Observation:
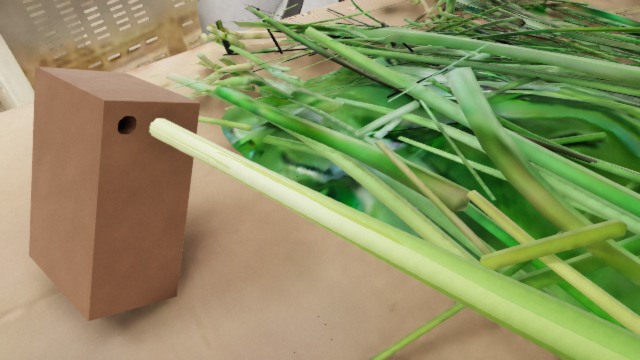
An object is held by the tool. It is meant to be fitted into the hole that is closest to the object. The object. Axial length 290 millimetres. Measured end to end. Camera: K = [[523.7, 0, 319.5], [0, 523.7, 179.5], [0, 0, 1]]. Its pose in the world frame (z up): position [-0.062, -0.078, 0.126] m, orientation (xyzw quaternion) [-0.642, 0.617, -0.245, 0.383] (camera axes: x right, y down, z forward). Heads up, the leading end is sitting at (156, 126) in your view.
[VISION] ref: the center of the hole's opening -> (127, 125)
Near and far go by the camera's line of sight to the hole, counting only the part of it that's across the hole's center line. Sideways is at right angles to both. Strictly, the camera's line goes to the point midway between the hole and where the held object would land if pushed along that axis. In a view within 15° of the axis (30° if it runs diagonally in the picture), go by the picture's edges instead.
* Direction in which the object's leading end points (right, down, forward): [-0.70, -0.32, 0.64]
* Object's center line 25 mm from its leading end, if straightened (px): (219, 157)
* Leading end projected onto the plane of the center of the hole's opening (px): (111, 104)
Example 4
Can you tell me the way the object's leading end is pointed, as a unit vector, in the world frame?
[0.61, 0.79, -0.01]
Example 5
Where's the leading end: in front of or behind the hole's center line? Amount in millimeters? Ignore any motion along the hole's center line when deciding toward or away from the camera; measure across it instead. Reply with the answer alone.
6.7 mm in front
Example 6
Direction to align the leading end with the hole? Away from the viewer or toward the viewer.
Away
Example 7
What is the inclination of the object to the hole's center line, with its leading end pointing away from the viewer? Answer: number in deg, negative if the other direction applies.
1
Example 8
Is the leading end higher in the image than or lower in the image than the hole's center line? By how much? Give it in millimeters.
3.1 mm higher
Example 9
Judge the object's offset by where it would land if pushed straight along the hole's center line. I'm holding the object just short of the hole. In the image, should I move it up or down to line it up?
down
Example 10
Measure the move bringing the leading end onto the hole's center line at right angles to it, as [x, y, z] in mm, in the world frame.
[1.2, -0.9, -7.2]
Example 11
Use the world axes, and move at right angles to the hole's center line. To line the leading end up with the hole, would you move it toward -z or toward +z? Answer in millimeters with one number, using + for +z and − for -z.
-7.2
